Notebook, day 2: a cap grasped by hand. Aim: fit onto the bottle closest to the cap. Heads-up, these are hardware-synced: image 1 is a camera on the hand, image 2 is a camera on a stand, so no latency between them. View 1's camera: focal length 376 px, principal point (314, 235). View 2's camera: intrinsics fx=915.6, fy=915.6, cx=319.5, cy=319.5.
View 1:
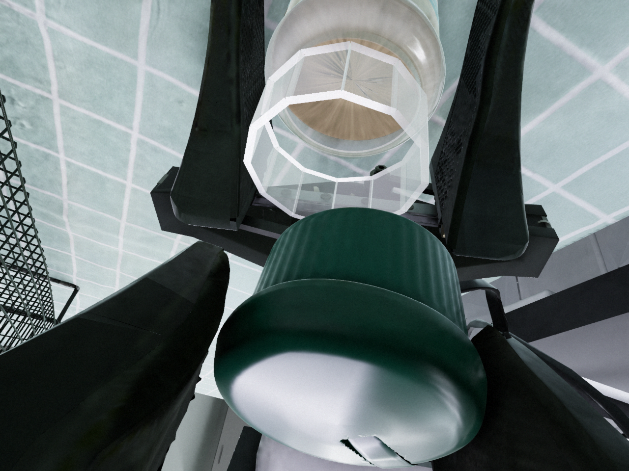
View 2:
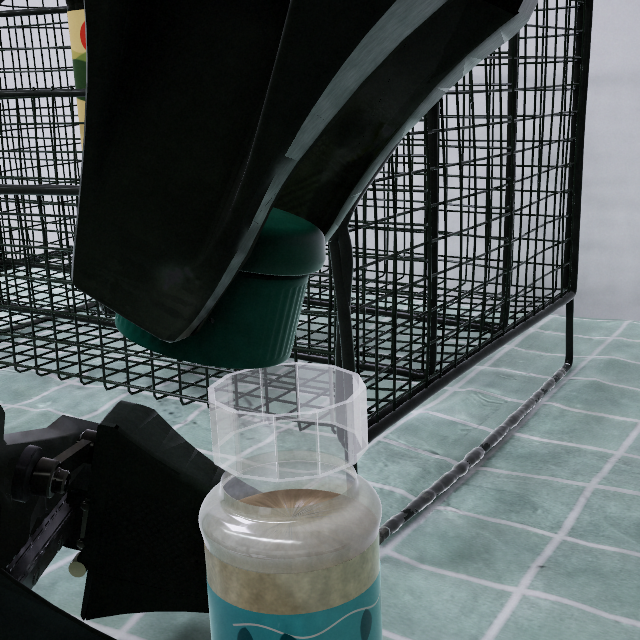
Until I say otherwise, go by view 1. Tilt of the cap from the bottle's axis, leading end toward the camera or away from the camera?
Away

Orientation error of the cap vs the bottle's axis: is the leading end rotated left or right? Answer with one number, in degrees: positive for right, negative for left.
2

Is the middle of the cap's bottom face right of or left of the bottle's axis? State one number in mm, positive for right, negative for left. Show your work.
Leading end at (358, 282), bottle at (333, 173)
Gap along the axis ≈ 12.4 mm
Pushed straight on, it lands at (364, 227)
Its miss has a component of 37.0 px right
Scale that way ≈ 5.47 px/mm
Offset = 37.0 / 5.47 = 6.8 mm
Answer: 6.8

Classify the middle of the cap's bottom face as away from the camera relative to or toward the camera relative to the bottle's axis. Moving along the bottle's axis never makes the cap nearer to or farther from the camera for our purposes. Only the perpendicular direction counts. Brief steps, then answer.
View 1: leading end at (358, 282), bottle at (333, 173)
View 2: leading end at (203, 336), bottle at (285, 386)
Let g be the gap along the axis, d the offset away from view 1's camera, and s the offset to the right in view 1
s ≈ 6.8 mm
In view 1 it looks 18.2 mm out along the axis: 0.71 g + 0.7 d - 0.05 s = 18.2
In view 2 it looks -14.8 mm across the axis (right is positive): -0.99 d - 0.16 s = -14.8
Solving: g = 12.5 mm, d = 13.9 mm
Answer: Away

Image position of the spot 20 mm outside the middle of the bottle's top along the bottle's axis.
(315, 276)

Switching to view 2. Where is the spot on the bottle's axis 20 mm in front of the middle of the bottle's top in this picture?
(280, 287)

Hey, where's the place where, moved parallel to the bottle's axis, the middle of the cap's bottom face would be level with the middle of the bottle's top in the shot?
(208, 398)
